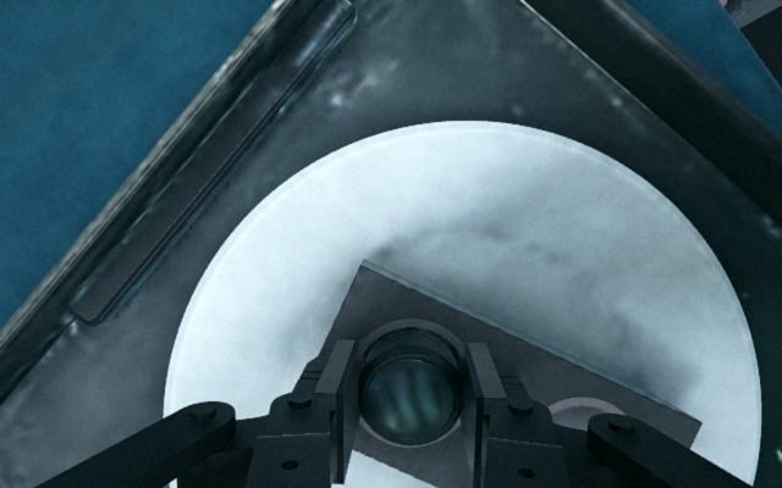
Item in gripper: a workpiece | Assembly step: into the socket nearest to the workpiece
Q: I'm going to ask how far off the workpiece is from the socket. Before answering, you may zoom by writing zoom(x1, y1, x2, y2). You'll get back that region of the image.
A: zoom(320, 278, 530, 488)
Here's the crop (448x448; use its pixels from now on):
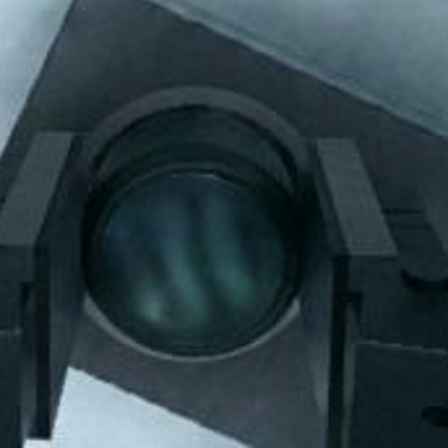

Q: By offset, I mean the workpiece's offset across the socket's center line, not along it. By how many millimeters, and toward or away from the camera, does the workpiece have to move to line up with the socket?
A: 3.2 mm away from the camera.

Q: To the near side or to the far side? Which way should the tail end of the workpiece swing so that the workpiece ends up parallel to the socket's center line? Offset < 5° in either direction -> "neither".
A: near side

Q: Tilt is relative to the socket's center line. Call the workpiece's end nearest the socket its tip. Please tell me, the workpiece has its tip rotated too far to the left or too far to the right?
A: Too far to the right.
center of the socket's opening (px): (194, 224)
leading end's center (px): (193, 208)
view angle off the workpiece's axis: 24°
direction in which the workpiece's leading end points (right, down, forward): [0.05, -0.17, 0.98]
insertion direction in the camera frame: [-0.02, -0.03, 1.00]
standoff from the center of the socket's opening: 3.5 mm
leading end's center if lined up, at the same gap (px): (195, 231)
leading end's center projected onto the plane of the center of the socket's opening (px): (191, 202)
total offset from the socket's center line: 3.2 mm
